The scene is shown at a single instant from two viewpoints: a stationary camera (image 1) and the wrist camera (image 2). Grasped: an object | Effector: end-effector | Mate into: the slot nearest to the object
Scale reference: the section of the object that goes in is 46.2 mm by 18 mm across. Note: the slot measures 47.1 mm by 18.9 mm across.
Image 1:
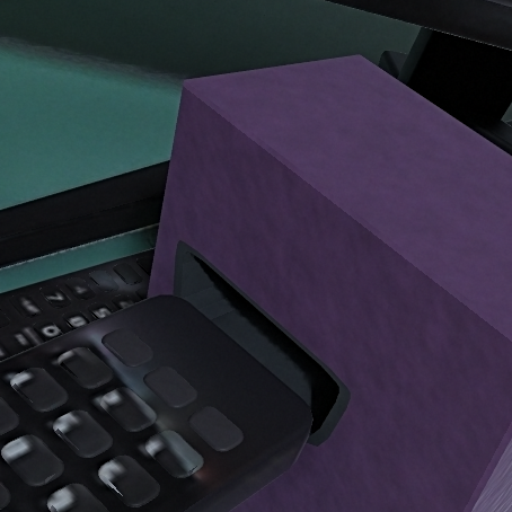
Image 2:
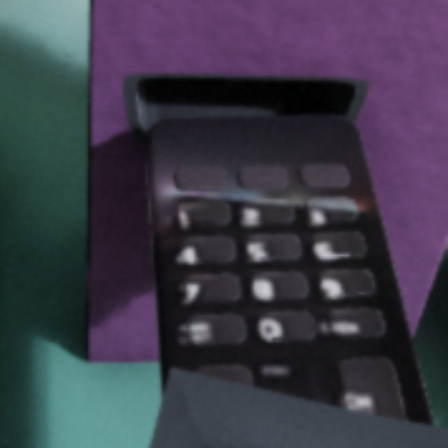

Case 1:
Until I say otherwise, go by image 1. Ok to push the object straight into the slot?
Not yet. Swing the object's rear end 3° up in the image, pivoting on its leading end. Shift the object 4.5 mm up in the image and 3.9 mm closer to the camera. Then push it straight in.
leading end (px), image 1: (241,374)
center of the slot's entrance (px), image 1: (250,345)
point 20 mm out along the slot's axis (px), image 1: (169,383)
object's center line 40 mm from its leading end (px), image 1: (63,474)
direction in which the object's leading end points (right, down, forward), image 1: [0.60, -0.33, 0.73]
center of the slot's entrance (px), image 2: (243,112)
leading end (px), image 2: (248,139)
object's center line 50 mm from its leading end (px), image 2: (278,330)
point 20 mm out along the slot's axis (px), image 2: (252,177)
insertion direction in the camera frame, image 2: [-0.09, -0.70, 0.71]
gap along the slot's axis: 2.4 mm
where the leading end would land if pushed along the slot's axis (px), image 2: (247,131)
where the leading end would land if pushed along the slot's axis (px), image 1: (250,370)
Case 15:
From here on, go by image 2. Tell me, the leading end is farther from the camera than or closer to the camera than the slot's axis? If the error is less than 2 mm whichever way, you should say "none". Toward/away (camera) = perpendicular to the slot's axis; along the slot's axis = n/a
farther
